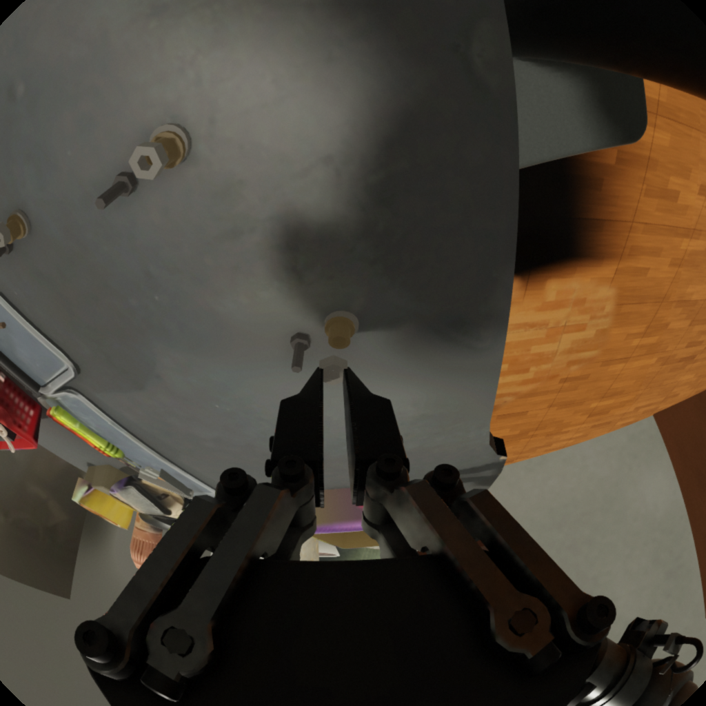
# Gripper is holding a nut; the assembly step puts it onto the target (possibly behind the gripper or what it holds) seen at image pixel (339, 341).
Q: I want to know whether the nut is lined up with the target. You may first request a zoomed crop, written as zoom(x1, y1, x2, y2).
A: zoom(280, 310, 380, 410)
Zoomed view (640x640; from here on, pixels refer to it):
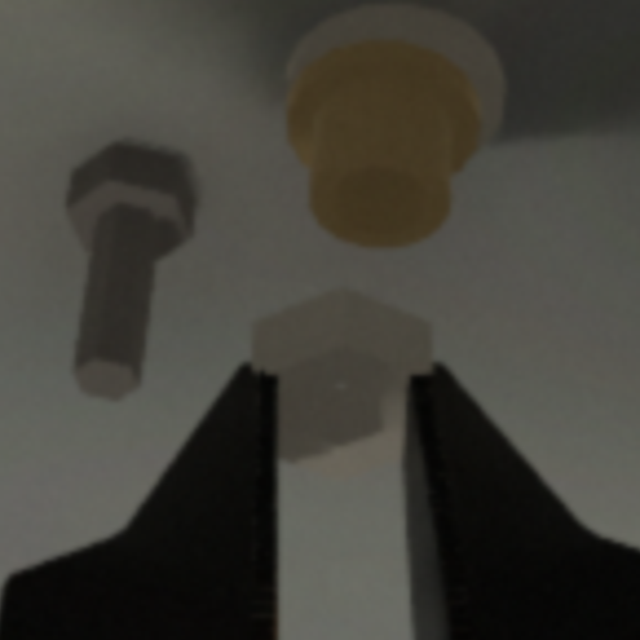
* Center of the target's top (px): [380, 201]
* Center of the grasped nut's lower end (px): [340, 357]
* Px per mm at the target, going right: 14.4
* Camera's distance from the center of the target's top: 14.8 cm
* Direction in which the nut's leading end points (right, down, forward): [-0.06, -0.71, 0.70]
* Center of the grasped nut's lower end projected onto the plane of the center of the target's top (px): [350, 184]
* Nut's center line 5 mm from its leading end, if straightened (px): [337, 419]
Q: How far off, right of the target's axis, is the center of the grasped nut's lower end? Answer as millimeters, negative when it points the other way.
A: -2.1
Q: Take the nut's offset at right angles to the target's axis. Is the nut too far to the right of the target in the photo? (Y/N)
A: N
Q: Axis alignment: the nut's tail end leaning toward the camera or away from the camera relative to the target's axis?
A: Toward
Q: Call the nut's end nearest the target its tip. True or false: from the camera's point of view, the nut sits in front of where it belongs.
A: True
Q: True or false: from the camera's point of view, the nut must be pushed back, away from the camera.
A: True
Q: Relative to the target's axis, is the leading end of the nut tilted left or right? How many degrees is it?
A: Left, 3°
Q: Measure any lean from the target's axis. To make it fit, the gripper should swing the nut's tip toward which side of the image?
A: Right
